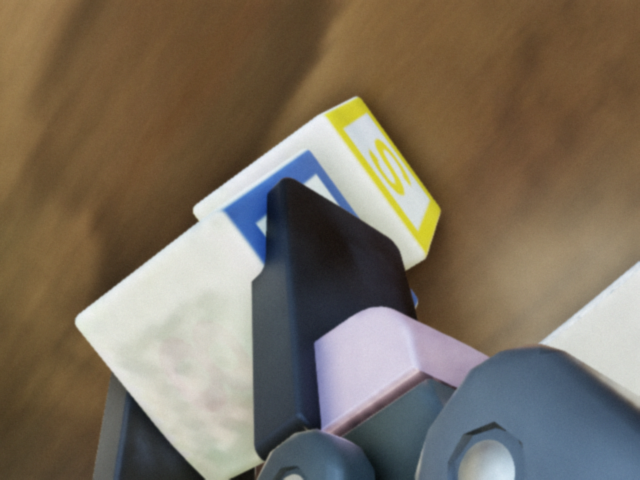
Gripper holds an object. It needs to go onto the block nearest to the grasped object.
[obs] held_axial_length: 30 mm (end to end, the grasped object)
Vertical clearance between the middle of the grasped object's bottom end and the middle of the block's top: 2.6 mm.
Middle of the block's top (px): [304, 233]
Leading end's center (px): [296, 269]
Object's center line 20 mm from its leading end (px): [246, 326]
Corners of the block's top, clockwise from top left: [188, 210], [320, 107], [429, 257], [290, 345]
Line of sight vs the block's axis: 21.7 degrees
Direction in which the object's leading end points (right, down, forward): [0.32, -0.36, 0.88]
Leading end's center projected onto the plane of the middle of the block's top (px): [300, 264]
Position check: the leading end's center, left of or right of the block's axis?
Left
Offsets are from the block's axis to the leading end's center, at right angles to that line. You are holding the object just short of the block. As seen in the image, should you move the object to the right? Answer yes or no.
Yes
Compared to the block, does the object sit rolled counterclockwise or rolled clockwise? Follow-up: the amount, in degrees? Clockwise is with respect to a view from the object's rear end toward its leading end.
Clockwise, 0.6 degrees
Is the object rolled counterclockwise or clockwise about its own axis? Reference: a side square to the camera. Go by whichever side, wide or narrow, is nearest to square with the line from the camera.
Clockwise
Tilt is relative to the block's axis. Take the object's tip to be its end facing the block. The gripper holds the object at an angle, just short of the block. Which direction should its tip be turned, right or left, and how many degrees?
Left, 5.2 degrees
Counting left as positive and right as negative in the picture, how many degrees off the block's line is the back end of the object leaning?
5.2°
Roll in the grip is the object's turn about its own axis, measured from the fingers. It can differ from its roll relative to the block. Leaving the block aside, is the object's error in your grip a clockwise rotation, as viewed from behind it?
Yes
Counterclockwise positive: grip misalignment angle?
-7.6°
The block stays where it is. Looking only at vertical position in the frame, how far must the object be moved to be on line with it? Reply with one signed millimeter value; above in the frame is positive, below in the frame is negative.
+5.5 mm
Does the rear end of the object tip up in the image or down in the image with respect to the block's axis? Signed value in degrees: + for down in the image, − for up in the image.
+5.2
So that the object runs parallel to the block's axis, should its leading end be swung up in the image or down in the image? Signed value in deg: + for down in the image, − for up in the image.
+5.2
